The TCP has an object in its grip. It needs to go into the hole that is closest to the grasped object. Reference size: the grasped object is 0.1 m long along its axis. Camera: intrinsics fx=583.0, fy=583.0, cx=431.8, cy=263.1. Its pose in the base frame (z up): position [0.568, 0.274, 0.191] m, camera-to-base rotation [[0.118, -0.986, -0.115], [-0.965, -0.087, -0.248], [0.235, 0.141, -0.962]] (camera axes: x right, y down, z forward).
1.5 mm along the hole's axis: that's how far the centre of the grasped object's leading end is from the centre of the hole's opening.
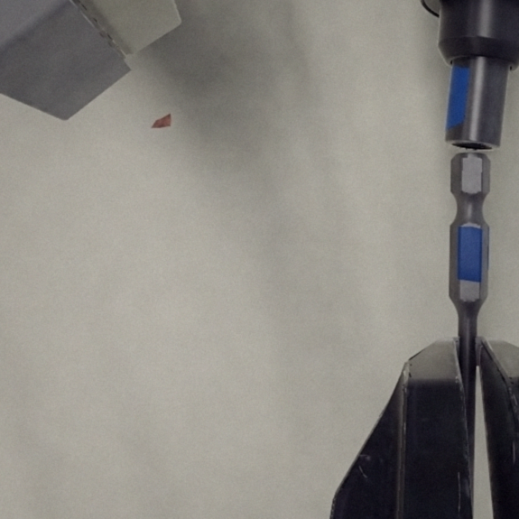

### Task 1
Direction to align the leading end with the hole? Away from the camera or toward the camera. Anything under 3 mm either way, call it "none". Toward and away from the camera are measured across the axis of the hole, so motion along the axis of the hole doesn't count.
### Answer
none

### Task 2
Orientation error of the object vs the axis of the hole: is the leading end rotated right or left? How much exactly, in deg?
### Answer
5 degrees left

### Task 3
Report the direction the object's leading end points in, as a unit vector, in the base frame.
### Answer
[0.99, 0.09, -0.07]

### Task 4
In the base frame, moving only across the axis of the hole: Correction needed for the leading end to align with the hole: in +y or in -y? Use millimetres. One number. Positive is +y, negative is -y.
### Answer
-0.6

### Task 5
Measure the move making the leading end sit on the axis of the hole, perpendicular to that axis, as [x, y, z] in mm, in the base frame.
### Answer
[-0.1, -0.6, -1.7]
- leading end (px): (470, 153)
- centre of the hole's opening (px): (472, 146)
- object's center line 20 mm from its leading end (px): (468, 266)
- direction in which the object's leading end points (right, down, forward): [0.01, -1.00, -0.07]
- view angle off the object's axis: 84 degrees
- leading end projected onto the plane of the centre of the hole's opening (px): (471, 145)
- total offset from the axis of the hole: 1.8 mm
